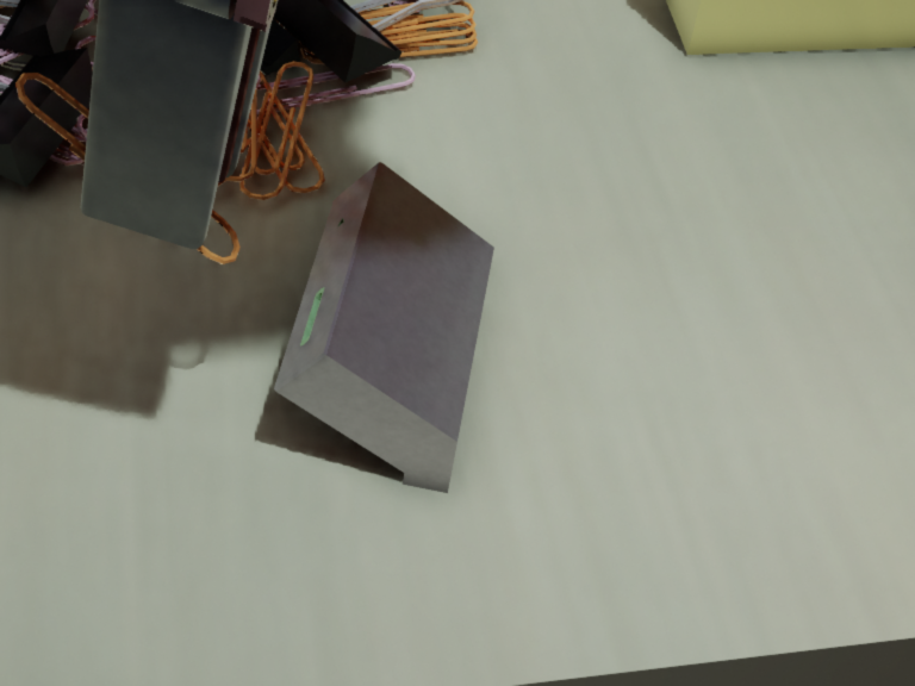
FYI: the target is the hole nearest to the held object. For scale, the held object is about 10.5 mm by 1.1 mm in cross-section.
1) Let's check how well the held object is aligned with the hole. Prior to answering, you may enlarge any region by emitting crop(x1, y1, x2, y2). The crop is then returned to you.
crop(180, 190, 350, 360)
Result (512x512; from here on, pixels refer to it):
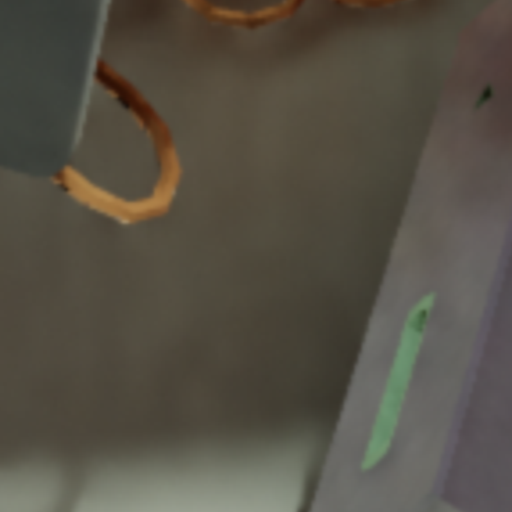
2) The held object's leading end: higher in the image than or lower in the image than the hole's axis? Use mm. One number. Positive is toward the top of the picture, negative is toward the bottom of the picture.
2
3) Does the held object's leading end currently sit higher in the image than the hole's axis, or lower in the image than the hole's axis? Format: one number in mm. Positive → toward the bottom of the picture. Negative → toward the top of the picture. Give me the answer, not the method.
-2
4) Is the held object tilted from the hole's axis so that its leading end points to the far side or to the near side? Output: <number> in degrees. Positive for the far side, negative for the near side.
1
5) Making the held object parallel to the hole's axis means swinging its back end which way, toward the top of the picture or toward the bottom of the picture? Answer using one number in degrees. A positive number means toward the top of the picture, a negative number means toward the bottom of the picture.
-4
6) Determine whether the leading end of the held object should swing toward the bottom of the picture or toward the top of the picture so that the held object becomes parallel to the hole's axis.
Up
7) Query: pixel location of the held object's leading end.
(172, 195)
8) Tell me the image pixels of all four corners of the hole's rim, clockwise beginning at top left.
(408, 320), (430, 303), (388, 442), (366, 458)
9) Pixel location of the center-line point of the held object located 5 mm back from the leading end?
(108, 144)
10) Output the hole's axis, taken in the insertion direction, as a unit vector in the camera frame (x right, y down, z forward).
[0.74, 0.52, 0.42]
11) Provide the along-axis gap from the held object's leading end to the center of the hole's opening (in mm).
18
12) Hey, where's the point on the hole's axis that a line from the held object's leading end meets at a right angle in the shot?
(156, 216)
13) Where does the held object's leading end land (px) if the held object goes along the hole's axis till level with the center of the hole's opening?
(415, 361)
